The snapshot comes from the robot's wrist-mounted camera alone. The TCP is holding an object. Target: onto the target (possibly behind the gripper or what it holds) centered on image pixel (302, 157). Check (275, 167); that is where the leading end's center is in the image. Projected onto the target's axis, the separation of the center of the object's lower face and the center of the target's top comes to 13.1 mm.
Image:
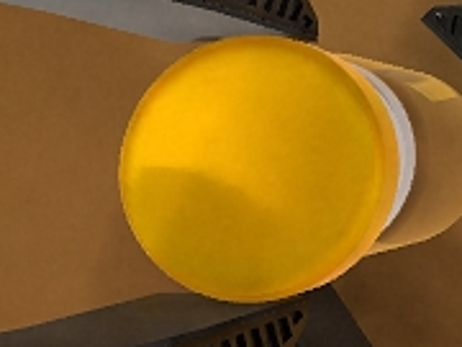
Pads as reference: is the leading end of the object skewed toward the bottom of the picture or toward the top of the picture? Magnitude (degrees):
Down, 1°
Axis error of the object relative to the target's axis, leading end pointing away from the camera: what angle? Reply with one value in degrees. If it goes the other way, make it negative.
2
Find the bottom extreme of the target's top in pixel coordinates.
(301, 262)
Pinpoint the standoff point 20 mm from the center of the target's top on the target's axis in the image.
(256, 157)
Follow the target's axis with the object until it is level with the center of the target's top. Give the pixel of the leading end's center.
(304, 166)
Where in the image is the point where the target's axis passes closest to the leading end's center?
(273, 157)
